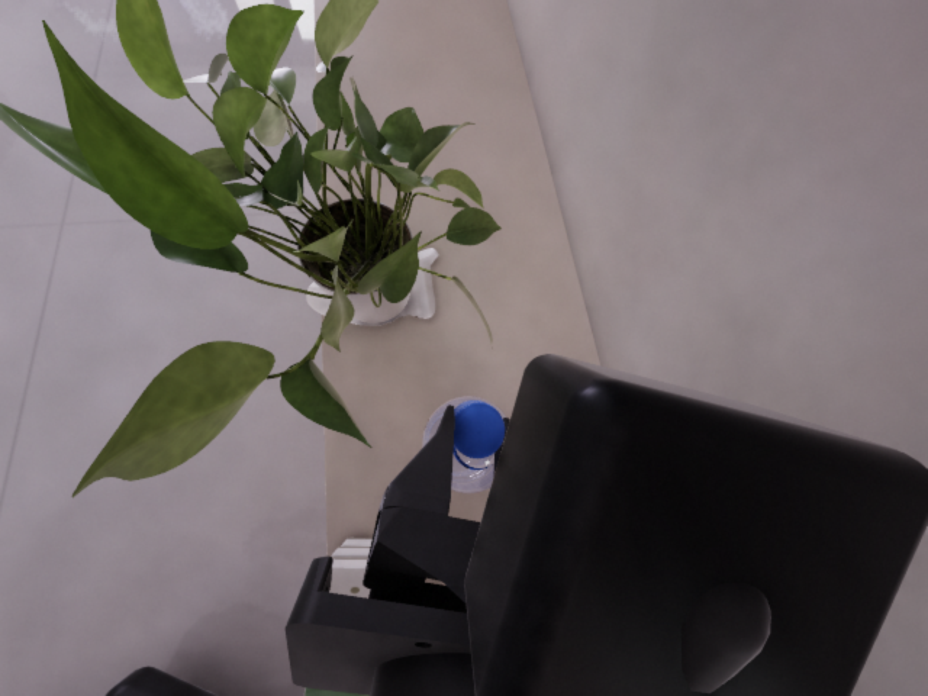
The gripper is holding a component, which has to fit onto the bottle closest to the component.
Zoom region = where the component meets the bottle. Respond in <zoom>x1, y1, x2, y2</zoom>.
<zoom>420, 370, 570, 520</zoom>
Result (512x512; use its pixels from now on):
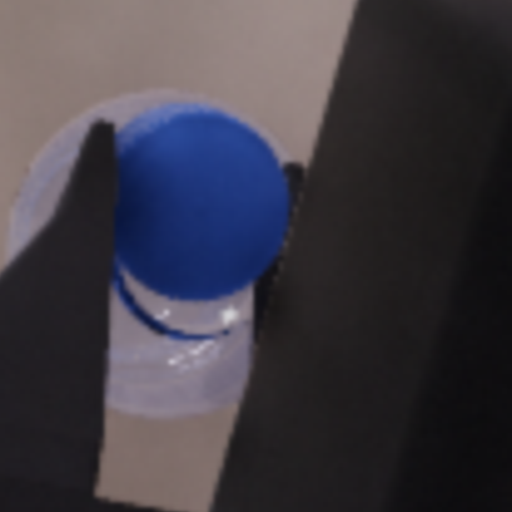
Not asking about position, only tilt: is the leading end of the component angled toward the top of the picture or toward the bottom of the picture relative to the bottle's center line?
up
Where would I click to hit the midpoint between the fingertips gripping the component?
(189, 167)
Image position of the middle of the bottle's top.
(202, 252)
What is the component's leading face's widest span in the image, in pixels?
187
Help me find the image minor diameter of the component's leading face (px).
180
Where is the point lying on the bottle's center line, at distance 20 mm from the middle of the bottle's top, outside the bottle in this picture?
(221, 254)
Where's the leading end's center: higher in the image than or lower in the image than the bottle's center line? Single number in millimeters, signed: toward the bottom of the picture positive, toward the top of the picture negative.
-8.9
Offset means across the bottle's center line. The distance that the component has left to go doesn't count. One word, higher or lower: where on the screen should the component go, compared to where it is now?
lower
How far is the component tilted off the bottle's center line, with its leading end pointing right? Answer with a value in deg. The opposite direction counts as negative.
-3
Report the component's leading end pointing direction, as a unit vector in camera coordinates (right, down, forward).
[-0.16, 0.11, 0.98]
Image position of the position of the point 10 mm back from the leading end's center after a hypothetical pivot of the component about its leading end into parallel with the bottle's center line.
(191, 193)
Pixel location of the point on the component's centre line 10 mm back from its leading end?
(195, 204)
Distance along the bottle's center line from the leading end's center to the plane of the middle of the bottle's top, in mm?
Can't tell exactly when looking along the axis: about 0 to 10 mm. A look from the side would settle it.
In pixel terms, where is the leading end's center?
(183, 195)
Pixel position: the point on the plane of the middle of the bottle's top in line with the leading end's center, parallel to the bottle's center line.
(178, 196)
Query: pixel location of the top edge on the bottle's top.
(201, 172)
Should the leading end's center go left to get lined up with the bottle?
no
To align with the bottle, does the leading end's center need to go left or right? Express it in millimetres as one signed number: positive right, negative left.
3.9
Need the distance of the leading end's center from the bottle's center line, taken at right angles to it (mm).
9.7
